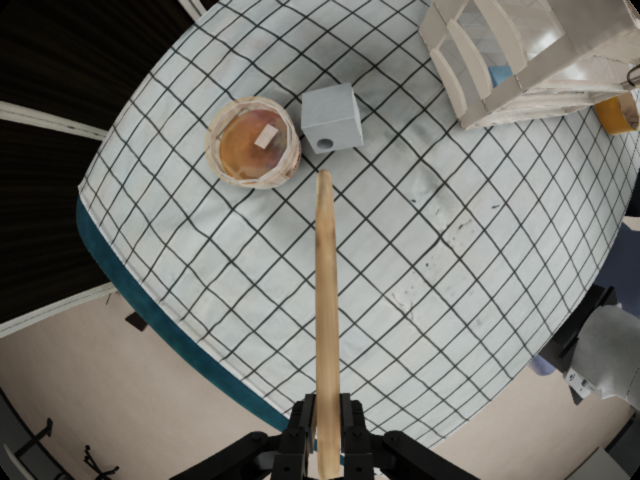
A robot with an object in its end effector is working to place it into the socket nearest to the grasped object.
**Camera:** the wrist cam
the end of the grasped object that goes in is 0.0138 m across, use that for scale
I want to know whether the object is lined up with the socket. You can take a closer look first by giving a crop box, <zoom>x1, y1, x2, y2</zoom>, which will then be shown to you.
<zoom>270, 110, 400, 240</zoom>
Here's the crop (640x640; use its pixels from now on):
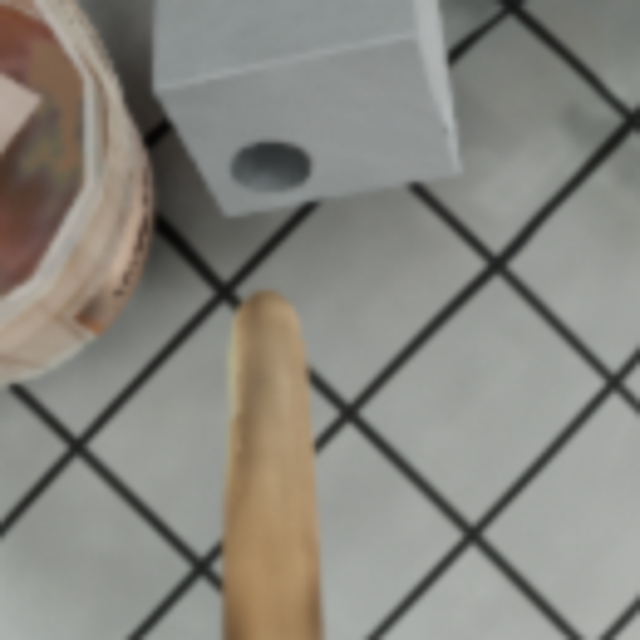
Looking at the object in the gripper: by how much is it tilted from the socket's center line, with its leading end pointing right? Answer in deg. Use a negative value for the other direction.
0
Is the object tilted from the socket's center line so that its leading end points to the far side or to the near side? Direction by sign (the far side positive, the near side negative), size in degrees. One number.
2
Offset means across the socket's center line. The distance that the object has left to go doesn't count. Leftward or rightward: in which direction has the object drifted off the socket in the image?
Leftward
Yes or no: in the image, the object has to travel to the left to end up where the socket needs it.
No
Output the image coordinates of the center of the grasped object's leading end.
[265, 300]
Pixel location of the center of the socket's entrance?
[271, 167]
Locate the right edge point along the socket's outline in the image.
[312, 166]
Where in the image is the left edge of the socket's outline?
[229, 168]
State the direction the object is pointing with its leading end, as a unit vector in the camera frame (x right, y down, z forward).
[-0.01, -0.94, 0.35]
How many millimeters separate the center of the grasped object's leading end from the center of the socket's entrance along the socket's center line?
29 mm
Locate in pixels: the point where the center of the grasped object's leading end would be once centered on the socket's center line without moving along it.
[274, 303]
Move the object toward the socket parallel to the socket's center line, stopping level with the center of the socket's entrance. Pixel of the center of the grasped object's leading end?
[262, 165]
